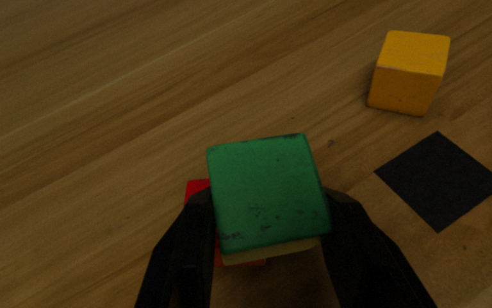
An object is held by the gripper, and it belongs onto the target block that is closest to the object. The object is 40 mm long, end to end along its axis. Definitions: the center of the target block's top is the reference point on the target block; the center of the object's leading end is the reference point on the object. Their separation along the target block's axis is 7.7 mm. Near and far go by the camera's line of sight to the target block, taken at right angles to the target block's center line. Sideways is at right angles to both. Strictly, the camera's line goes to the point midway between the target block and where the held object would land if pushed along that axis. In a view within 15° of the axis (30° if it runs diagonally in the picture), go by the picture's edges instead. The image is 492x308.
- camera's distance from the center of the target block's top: 15.8 cm
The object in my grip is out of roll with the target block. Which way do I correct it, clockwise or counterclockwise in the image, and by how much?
Clockwise, by 10°.
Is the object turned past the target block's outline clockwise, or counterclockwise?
counterclockwise
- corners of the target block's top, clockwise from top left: (185, 179), (255, 173), (257, 245), (176, 249)
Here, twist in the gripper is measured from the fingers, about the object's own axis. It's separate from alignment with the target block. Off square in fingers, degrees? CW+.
-10°
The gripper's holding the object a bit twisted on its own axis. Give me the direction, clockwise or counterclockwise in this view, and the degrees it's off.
Counterclockwise, 10°
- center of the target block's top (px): (218, 209)
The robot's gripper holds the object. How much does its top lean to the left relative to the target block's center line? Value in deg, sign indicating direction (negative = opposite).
-7
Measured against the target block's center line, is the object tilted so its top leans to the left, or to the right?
right
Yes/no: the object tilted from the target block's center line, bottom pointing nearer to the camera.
no
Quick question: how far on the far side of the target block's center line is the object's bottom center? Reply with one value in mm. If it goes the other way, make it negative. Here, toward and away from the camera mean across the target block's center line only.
-16.5
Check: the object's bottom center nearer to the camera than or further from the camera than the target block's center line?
nearer
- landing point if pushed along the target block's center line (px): (260, 220)
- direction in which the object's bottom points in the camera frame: [-0.04, 0.44, 0.90]
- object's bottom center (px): (258, 214)
